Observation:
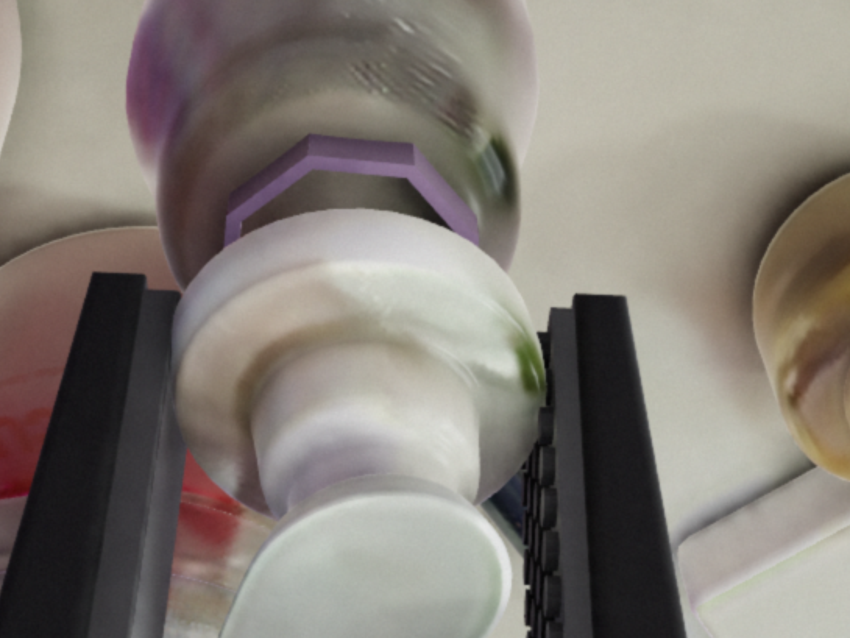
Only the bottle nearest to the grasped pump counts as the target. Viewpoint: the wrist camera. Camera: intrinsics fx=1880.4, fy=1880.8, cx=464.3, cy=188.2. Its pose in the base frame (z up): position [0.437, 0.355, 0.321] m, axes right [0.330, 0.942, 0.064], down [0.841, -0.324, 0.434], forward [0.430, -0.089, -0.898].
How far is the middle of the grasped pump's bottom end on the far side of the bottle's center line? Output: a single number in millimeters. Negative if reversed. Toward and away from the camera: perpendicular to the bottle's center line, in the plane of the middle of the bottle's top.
-5.4
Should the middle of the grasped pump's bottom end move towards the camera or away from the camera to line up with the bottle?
away
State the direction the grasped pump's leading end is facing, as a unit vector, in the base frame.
[-0.18, 0.07, -0.98]
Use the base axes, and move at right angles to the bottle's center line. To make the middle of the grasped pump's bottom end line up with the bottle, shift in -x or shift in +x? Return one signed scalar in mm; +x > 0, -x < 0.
5.0
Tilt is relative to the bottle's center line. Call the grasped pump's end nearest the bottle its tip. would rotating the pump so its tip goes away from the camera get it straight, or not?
yes
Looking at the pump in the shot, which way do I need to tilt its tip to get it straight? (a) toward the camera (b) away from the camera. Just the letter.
b
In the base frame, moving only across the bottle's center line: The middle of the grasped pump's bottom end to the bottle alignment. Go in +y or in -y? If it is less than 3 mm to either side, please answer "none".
none
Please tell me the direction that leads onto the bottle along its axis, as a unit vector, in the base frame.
[0.00, 0.00, -1.00]
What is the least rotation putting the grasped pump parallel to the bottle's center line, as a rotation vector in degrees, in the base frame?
[-4, -11, 0]
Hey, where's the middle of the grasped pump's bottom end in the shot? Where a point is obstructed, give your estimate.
(352, 347)
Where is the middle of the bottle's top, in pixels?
(347, 273)
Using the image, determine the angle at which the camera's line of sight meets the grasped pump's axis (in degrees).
41.9°
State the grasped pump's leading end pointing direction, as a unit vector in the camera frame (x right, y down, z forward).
[-0.06, -0.60, 0.80]
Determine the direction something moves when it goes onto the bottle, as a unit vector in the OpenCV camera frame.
[-0.06, -0.43, 0.90]
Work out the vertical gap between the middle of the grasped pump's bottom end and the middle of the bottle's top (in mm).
23.4 mm
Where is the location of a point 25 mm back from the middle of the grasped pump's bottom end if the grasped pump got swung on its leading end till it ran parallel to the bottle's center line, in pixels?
(356, 521)
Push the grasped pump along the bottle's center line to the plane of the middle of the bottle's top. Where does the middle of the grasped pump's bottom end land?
(350, 224)
